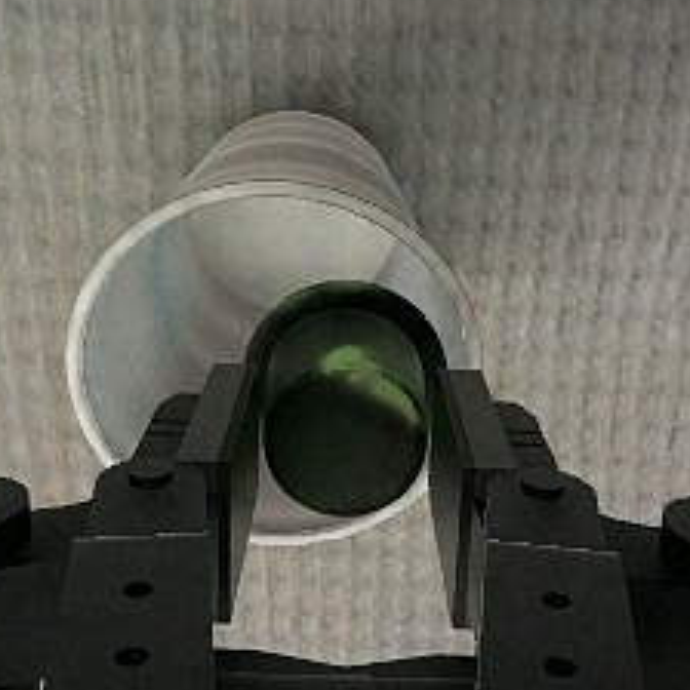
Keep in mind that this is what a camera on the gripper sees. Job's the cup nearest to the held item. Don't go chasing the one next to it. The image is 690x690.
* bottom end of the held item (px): (345, 377)
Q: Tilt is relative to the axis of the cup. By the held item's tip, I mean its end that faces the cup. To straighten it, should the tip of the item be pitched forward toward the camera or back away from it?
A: The tip should be pitched forward toward the camera.
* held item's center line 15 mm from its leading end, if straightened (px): (345, 425)
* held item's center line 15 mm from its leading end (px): (345, 410)
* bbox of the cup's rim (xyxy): [80, 198, 466, 537]
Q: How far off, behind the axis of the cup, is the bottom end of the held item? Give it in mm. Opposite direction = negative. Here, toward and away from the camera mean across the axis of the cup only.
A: -5.8
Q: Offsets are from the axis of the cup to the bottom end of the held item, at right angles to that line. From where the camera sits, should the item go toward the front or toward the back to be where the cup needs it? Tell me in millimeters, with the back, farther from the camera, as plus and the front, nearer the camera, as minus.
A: +5.8 mm
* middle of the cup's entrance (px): (274, 380)
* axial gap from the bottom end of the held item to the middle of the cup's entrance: 8.4 mm
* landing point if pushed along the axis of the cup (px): (344, 354)
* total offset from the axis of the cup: 13.5 mm
